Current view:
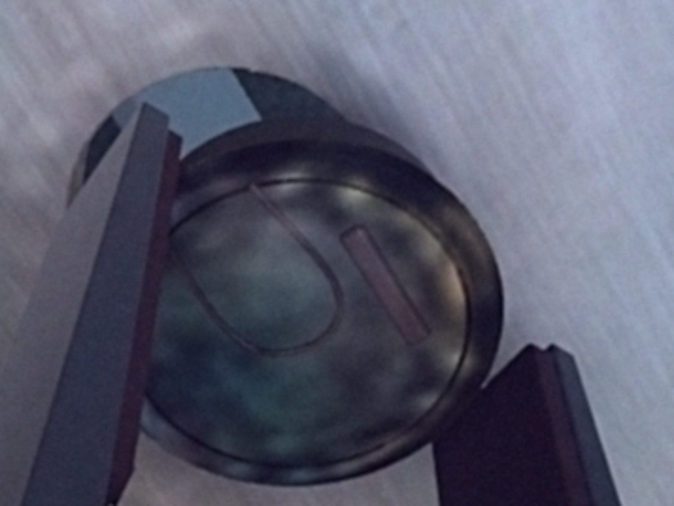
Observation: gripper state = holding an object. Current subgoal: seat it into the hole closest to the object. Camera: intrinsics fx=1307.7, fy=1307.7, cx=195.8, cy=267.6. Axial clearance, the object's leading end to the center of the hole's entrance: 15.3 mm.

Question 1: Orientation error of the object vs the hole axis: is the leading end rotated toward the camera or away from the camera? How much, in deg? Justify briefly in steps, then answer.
Leading end at (295, 266)
10 mm back along its center line: (300, 307)
If it were straight, that would be at (295, 298)
The difference has a component of 9.2 px away from the camera
At about 7.49 px/mm, that's 9.2 / 7.49 = 1.2 mm
Its rear end leans asin(1.2 / 10) = 7° that way, so its leading end points toward the camera
=> 7° toward

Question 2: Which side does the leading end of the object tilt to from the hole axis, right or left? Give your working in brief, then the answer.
Leading end at (295, 266)
10 mm back along its center line: (300, 307)
If it were straight, that would be at (295, 298)
The difference has a component of 5.0 px right
At about 8.25 px/mm, that's 5.0 / 8.25 = 0.6 mm
Its rear end leans asin(0.6 / 10) = 3° that way, so its leading end points left
=> left

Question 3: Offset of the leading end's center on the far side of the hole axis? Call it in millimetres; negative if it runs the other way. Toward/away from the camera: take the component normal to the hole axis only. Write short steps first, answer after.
Leading end at (295, 266), hole at (225, 225)
Gap along the axis ≈ 15.3 mm
Pushed straight in, it lands at (295, 223)
Its miss has a component of 6.6 px toward the camera
Scale that way ≈ 6.69 px/mm
Offset = 6.6 / 6.69 = 1.0 mm
=> -1.0

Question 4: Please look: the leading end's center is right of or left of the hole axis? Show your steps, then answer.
Leading end at (295, 266), hole at (225, 225)
Gap along the axis ≈ 15.3 mm
Pushed straight in, it lands at (295, 223)
Its miss has a component of 69.1 px right
Scale that way ≈ 7.18 px/mm
Offset = 69.1 / 7.18 = 9.6 mm
=> right

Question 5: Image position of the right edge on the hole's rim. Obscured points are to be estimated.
(387, 235)

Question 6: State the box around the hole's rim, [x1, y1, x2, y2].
[68, 70, 385, 367]

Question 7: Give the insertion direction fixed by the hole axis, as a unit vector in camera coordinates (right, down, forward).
[0.07, -0.39, 0.92]

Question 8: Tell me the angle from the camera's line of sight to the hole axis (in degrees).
21

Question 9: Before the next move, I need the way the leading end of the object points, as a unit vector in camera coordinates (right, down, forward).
[0.01, -0.51, 0.86]
